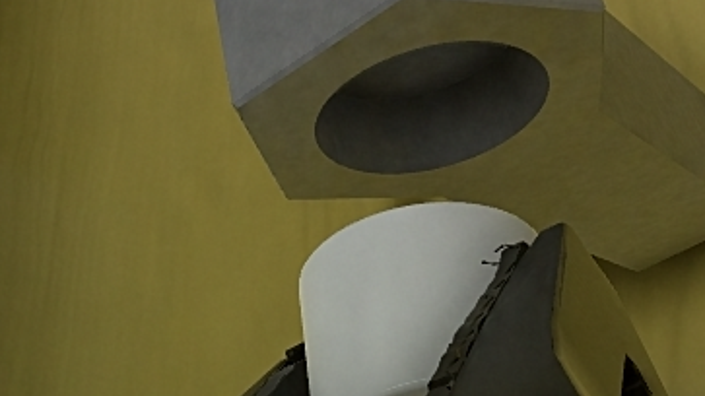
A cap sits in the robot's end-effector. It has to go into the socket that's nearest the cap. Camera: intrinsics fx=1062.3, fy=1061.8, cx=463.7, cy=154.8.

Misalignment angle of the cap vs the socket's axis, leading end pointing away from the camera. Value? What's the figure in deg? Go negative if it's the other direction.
10

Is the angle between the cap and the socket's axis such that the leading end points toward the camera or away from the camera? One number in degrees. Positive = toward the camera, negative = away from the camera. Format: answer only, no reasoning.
-10

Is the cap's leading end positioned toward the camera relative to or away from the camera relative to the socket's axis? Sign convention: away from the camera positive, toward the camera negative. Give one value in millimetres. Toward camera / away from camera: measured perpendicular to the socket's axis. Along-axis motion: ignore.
-0.5

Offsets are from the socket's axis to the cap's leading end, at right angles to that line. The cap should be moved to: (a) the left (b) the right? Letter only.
b

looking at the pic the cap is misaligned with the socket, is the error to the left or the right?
to the left

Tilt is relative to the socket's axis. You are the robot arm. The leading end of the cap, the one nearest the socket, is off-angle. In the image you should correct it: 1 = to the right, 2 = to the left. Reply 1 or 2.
2

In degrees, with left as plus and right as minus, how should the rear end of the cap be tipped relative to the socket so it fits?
-4°

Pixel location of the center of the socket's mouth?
(433, 113)

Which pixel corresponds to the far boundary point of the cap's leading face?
(439, 331)

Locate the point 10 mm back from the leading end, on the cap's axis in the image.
(437, 360)

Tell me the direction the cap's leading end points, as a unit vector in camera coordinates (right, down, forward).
[-0.16, -0.78, 0.61]

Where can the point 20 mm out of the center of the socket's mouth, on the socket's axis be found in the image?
(478, 276)

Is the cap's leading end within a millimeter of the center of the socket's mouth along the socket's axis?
No

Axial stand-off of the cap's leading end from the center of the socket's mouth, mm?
18.3 mm

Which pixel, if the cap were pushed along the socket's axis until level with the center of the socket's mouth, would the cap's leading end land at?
(385, 123)
